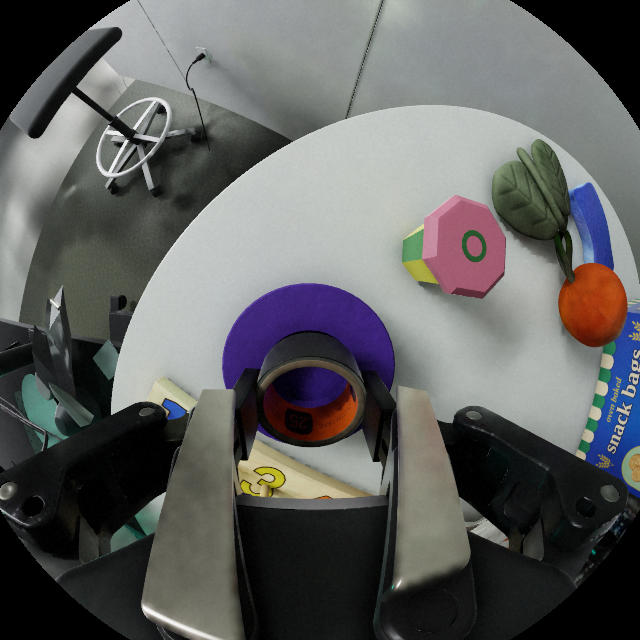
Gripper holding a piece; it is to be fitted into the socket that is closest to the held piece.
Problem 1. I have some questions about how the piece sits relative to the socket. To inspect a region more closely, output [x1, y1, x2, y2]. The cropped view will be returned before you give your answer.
[200, 270, 380, 450]
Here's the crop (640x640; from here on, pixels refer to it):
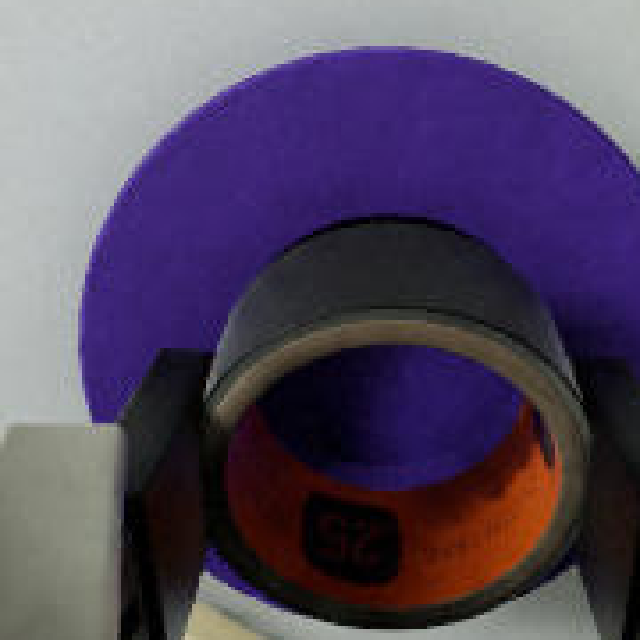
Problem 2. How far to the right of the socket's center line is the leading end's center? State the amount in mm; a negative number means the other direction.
+0.2
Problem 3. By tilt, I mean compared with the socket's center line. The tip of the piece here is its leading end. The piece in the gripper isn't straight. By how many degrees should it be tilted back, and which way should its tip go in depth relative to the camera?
8°, tip away from the camera
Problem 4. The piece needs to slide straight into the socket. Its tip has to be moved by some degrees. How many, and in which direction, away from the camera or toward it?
8 degrees, away from the camera.
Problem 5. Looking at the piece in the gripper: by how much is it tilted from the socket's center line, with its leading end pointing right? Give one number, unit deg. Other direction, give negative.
+2
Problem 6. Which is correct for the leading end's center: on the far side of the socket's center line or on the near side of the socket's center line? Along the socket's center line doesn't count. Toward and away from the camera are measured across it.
Near side
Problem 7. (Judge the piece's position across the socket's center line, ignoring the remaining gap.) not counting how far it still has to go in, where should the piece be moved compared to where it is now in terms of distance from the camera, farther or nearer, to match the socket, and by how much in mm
farther, 2.4 mm
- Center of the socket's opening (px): (387, 370)
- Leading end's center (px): (389, 379)
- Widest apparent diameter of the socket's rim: 322 px
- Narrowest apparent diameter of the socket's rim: 292 px
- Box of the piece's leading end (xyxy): [220, 221, 560, 511]
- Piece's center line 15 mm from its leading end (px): (389, 439)
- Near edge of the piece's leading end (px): (379, 217)
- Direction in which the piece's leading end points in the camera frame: [-0.04, -0.29, 0.96]
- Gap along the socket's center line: 9.9 mm
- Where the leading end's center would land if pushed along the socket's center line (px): (388, 355)
